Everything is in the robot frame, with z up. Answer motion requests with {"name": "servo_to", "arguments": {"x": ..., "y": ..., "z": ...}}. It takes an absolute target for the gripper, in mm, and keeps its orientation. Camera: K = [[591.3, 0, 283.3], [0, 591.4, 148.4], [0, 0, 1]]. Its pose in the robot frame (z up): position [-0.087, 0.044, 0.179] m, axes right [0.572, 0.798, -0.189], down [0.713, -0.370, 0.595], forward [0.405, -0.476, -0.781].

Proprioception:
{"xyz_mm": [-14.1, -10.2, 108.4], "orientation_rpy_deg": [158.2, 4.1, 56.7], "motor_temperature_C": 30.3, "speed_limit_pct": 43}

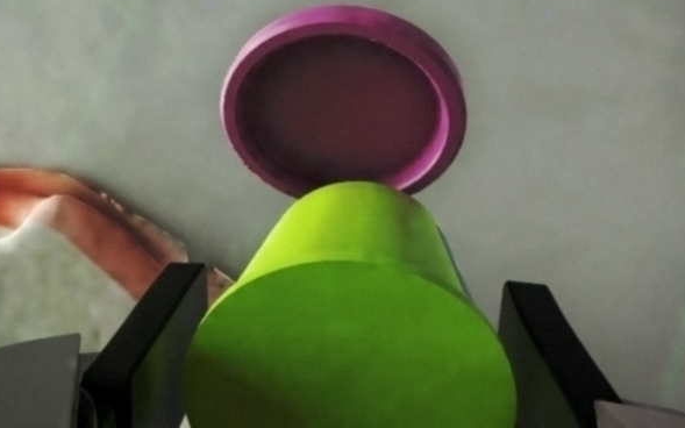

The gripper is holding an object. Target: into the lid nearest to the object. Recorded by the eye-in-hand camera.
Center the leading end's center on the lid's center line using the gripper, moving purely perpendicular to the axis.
{"name": "servo_to", "arguments": {"x": -39.4, "y": -0.6, "z": 108.4}}
